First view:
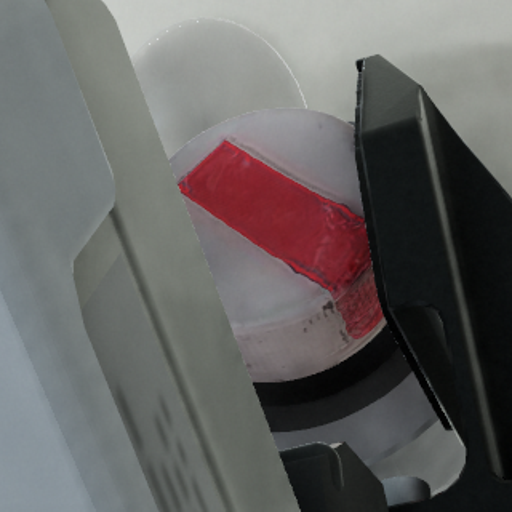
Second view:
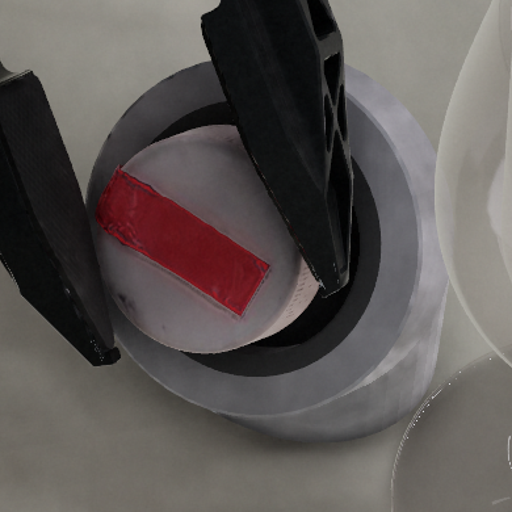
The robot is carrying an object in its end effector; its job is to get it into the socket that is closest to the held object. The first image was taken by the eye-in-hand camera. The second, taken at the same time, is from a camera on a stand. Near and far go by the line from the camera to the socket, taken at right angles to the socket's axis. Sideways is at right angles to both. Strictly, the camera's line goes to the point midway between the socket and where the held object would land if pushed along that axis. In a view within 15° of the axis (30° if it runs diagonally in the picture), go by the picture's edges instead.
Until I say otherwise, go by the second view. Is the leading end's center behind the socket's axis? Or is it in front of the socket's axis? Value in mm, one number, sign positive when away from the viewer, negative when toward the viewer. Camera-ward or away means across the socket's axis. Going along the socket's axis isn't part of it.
+0.7
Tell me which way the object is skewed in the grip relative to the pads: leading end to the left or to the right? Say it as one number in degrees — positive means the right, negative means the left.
+3
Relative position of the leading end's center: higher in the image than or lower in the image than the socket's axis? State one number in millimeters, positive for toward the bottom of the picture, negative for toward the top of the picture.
-1.9
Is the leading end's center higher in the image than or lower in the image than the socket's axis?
Higher
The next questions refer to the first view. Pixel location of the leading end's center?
[284, 263]
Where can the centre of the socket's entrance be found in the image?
[292, 281]
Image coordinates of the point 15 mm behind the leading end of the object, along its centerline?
[254, 205]
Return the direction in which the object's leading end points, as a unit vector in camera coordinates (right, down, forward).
[0.31, 0.63, 0.71]
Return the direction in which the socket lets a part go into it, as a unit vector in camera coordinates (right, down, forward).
[0.30, 0.62, 0.72]
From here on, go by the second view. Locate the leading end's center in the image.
[225, 234]
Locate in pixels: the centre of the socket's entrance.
[248, 238]
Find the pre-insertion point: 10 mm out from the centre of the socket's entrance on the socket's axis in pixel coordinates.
[227, 244]
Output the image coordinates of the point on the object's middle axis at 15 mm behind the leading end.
[194, 245]
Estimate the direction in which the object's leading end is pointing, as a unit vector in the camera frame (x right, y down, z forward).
[0.41, -0.10, 0.91]
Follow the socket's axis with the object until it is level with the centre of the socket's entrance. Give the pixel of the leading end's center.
[241, 229]
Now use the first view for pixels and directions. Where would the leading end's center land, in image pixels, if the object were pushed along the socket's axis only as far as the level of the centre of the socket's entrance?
[297, 290]
